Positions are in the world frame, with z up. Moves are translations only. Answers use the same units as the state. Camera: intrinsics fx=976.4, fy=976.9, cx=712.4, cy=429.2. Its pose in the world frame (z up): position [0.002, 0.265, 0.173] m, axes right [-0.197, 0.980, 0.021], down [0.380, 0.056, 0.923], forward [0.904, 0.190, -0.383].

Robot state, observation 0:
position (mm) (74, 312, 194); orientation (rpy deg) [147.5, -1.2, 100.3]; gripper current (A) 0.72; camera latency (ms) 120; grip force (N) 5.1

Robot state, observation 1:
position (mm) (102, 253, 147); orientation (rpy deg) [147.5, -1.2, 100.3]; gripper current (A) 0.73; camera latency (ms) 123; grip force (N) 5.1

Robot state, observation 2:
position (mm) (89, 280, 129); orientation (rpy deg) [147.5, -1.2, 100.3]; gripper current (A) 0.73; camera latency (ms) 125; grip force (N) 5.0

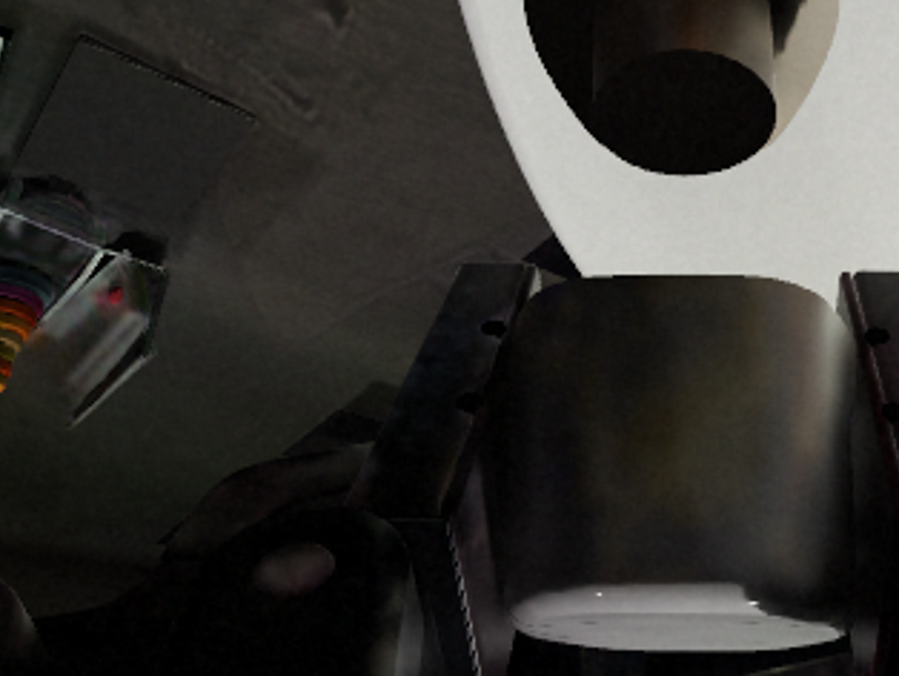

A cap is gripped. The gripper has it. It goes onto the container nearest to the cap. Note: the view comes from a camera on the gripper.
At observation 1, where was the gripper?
(102, 253, 147)

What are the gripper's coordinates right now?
(89, 280, 129)

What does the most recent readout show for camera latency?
125 ms

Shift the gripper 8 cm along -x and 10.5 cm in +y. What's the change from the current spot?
(-80, 105, 0)

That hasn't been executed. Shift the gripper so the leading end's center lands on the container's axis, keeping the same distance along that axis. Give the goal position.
(84, 279, 129)
